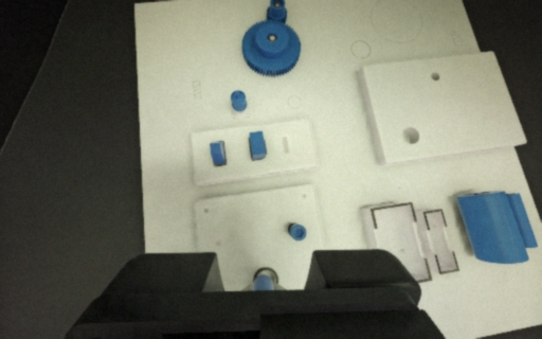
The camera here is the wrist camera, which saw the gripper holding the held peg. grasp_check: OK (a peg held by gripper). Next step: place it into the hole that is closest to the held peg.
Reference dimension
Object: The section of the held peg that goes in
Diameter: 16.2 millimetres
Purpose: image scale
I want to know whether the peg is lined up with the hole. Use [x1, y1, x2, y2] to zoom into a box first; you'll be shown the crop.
[200, 229, 310, 339]
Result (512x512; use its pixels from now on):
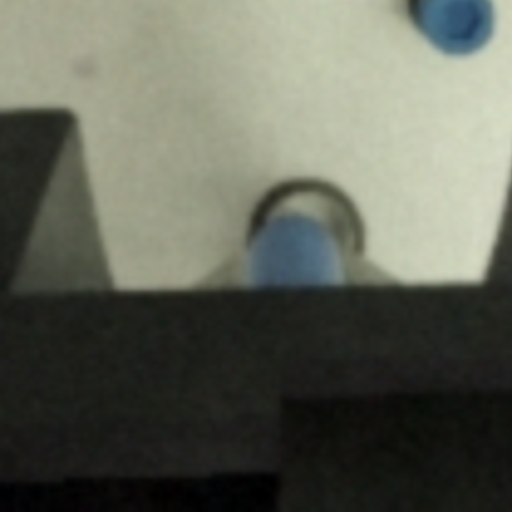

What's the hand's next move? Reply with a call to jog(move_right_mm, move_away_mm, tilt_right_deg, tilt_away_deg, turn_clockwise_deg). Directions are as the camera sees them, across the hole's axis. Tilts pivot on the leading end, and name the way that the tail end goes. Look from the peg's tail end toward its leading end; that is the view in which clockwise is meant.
jog(2.6, 0.4, 1, 0, 0)

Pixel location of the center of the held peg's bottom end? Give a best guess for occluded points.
(293, 262)

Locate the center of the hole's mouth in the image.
(306, 241)

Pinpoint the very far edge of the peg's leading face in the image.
(295, 312)

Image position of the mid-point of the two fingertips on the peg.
(289, 282)

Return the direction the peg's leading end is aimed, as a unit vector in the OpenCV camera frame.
[-0.04, 0.18, 0.98]

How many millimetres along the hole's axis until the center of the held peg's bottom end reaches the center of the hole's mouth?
Hard to tell at this size: roughly 0 to 16 mm. A closer look would settle it.

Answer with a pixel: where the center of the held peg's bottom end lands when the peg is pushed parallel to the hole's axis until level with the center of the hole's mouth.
(292, 240)

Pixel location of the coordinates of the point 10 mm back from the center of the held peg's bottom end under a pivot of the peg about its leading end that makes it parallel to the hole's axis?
(293, 284)

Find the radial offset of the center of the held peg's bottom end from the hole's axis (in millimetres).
2.6

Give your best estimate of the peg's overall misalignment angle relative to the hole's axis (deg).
1
